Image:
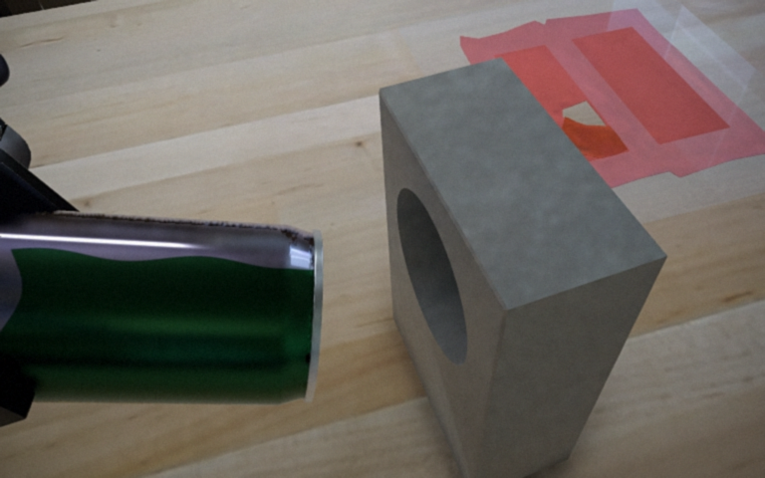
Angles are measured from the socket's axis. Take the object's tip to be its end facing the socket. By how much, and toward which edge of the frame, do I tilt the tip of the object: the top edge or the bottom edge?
19.7° toward the top edge
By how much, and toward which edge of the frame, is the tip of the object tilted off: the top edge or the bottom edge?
19.7° toward the bottom edge
